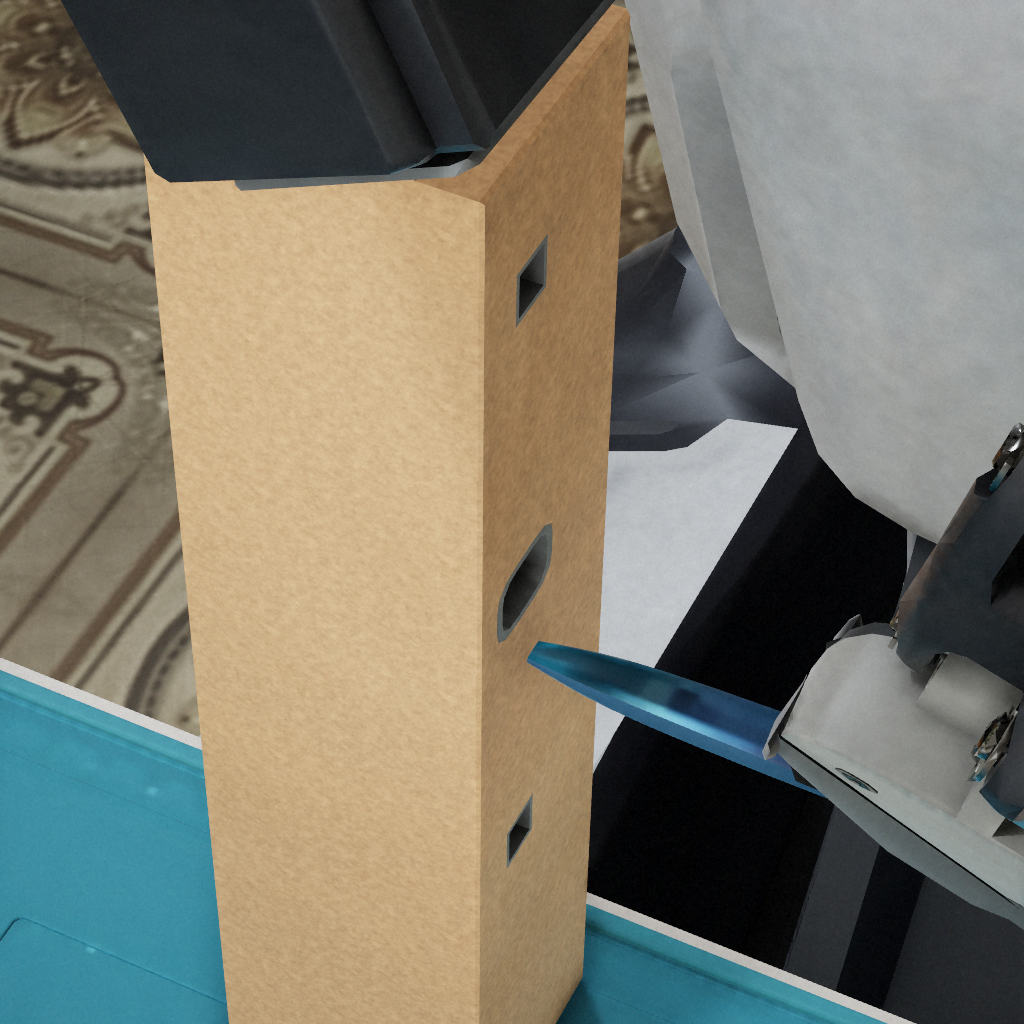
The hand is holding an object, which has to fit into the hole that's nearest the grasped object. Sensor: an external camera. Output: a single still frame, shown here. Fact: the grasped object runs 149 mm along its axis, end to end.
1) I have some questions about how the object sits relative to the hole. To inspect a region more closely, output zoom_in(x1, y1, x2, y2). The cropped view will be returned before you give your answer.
zoom_in(340, 520, 720, 900)
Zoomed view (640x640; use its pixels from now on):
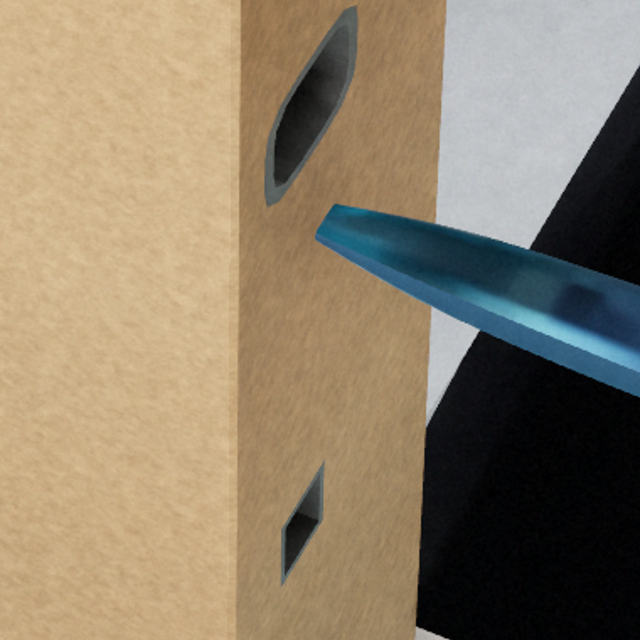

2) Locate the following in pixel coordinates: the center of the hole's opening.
(311, 105)

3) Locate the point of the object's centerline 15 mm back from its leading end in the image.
(509, 291)

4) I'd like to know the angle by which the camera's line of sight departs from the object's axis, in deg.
73.5

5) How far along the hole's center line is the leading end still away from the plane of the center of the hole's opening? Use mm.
3.8 mm

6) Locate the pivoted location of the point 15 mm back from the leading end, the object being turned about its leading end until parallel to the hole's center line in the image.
(510, 291)

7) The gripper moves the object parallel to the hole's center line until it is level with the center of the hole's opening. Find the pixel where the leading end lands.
(279, 204)

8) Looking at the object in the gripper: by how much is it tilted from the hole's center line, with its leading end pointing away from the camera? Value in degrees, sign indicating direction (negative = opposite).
+0.5

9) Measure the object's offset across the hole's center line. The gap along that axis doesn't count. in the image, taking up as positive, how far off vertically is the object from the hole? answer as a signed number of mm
-7.7 mm
